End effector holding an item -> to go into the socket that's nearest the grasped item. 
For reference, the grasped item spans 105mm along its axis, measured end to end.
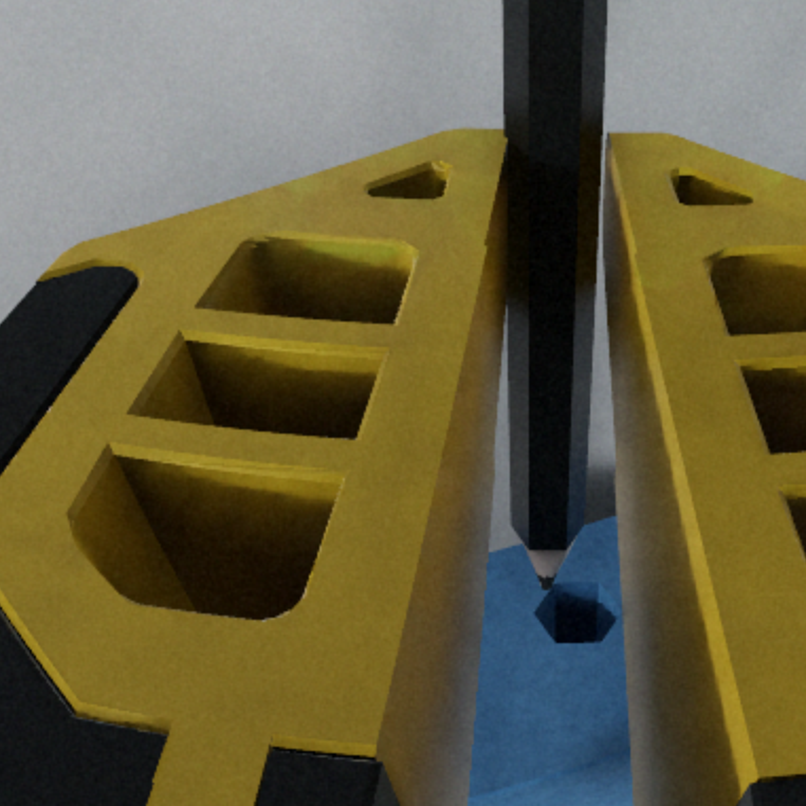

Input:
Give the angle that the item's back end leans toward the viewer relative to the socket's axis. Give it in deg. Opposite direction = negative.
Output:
0

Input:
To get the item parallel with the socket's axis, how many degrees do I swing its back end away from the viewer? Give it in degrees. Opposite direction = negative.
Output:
0

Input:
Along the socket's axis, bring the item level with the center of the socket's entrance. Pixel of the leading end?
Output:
(546, 627)

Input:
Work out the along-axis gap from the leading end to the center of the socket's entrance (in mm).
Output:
10.2 mm

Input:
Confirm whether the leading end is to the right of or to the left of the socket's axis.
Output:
Left

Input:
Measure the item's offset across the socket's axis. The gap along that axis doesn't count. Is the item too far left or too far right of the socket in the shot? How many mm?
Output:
Left, 3.6 mm

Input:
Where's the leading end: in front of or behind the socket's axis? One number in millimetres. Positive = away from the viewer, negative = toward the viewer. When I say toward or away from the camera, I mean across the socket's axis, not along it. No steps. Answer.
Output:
-2.3

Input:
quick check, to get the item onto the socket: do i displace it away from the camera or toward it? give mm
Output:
away from the camera, 2.3 mm

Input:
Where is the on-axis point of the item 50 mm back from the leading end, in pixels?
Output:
(551, 285)

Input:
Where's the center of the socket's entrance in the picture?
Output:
(577, 612)

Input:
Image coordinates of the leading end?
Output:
(546, 586)

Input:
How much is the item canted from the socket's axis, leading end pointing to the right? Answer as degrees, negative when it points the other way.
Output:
-1

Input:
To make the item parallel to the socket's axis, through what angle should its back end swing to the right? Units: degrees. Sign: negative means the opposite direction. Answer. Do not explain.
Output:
-1

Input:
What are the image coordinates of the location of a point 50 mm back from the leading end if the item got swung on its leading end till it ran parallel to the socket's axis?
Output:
(544, 283)
